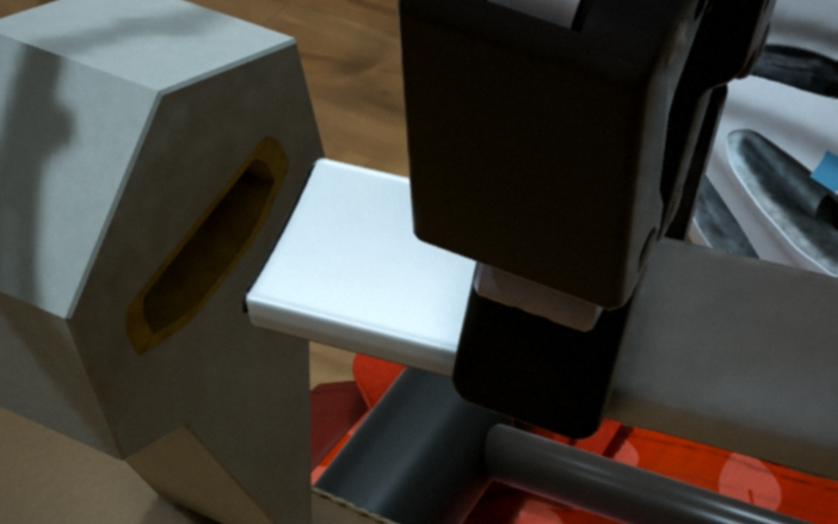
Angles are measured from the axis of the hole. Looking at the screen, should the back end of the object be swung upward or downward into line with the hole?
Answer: downward

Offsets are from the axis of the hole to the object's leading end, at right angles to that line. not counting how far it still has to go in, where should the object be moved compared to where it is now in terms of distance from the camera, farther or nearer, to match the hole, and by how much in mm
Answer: farther, 20.7 mm

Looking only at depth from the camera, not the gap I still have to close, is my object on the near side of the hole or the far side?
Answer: It's on the near side.

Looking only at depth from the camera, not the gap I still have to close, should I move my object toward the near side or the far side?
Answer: Toward the far side.

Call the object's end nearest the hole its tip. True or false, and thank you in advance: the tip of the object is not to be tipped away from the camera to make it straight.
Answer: False

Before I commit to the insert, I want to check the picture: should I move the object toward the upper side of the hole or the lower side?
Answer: Move it toward the lower side in the picture.

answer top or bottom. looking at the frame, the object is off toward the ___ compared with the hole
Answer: top

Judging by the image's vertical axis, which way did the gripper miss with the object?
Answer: Up
